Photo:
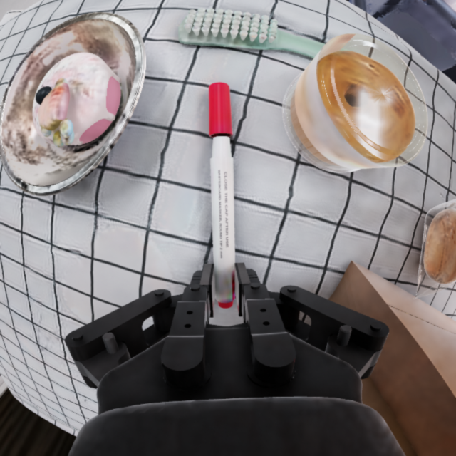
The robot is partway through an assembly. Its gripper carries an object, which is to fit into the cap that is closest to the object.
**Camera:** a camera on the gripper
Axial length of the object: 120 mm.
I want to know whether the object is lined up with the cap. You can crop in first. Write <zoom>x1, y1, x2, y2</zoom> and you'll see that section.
<zoom>190, 110, 290, 210</zoom>
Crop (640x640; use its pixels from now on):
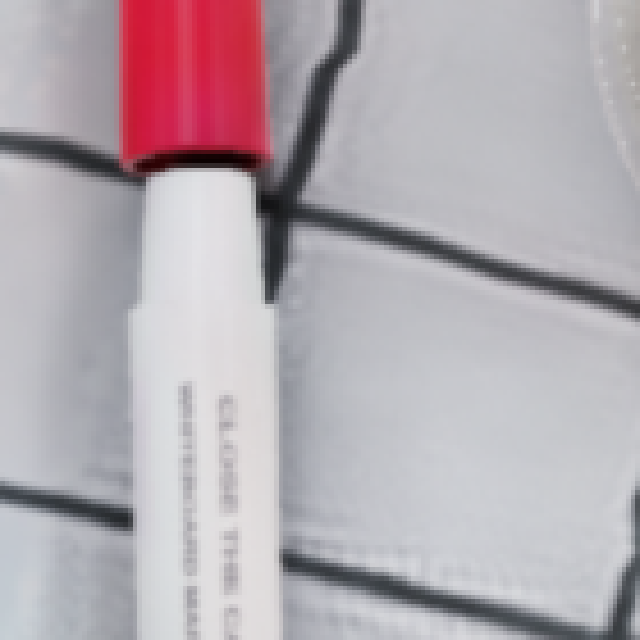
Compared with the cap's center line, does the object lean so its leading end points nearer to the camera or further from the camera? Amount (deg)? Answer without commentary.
Further, 1 degree
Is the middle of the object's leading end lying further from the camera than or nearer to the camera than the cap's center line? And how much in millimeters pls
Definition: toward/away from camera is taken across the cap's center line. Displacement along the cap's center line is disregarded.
Can't tell exactly from this view: somewhere between 5 mm nearer and 5 mm further. I'd look again from closer, or from another side.
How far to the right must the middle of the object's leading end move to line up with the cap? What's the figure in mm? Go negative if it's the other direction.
0
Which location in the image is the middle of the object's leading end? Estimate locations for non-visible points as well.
[199, 178]
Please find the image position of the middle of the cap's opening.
[196, 164]
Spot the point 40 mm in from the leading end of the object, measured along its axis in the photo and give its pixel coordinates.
[207, 557]
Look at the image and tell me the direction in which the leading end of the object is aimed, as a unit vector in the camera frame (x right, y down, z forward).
[-0.02, -0.98, -0.18]
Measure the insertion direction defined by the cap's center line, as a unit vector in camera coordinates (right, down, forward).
[-0.04, -0.98, -0.20]
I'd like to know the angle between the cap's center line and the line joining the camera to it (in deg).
78 degrees
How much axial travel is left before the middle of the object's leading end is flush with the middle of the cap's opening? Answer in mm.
2 mm
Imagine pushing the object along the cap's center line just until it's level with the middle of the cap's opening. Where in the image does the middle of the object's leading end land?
[198, 160]
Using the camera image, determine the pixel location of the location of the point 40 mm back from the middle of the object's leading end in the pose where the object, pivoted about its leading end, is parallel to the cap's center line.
[214, 556]
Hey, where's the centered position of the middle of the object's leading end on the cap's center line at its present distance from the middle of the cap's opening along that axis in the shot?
[196, 181]
